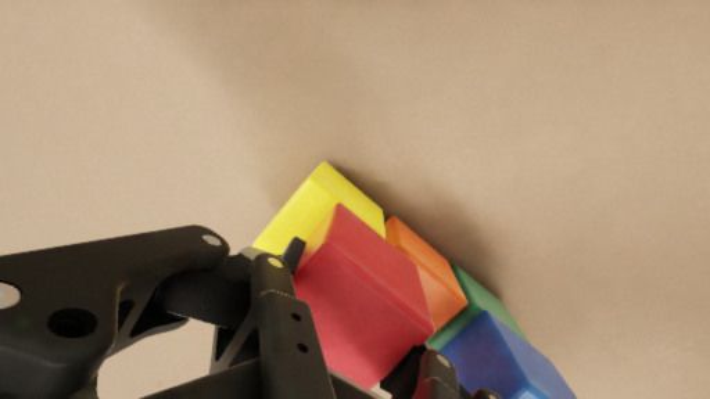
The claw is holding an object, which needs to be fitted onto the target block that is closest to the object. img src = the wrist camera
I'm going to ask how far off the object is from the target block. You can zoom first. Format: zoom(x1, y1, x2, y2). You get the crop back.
zoom(210, 109, 500, 399)
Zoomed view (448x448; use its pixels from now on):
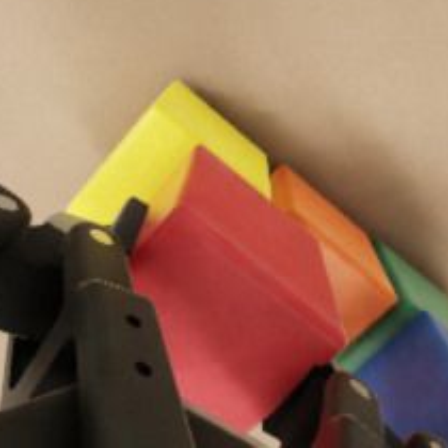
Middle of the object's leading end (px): x=210, y=245
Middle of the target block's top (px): x=166, y=207
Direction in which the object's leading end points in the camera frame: [0.05, -0.27, 0.96]
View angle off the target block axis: 25°
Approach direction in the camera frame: [0.05, -0.27, 0.96]
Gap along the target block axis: 0.006 m
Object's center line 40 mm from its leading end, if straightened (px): x=197, y=323
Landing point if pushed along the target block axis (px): x=211, y=236
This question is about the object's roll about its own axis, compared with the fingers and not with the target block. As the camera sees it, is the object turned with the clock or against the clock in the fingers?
with
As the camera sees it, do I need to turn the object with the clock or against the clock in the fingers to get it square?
against
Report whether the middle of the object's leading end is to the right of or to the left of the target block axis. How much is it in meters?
Right, 0.017 m
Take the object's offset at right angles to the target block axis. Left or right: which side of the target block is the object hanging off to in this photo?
right
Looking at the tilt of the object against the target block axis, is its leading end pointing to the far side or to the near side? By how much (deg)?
0°
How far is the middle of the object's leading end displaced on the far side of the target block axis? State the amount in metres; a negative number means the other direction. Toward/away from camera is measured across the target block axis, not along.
+0.006
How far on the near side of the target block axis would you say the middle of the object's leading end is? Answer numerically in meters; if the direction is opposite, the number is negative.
-0.006
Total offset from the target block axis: 0.018 m
